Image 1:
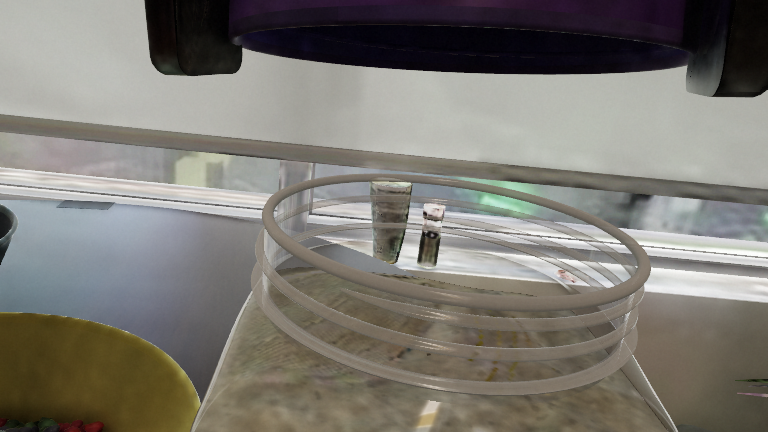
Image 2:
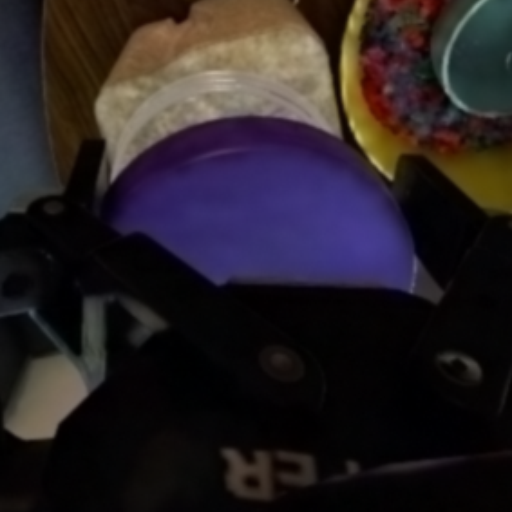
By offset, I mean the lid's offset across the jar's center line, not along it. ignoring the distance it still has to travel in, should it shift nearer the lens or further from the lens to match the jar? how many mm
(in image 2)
further from the lens, 1.3 mm
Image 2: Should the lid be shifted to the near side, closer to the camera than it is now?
No
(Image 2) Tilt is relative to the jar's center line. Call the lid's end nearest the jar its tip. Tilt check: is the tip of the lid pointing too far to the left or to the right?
left
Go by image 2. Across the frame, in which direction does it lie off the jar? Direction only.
right
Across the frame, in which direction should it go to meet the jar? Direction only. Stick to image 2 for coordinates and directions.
left
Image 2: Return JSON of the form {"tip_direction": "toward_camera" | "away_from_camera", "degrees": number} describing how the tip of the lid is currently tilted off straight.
{"tip_direction": "toward_camera", "degrees": 5}
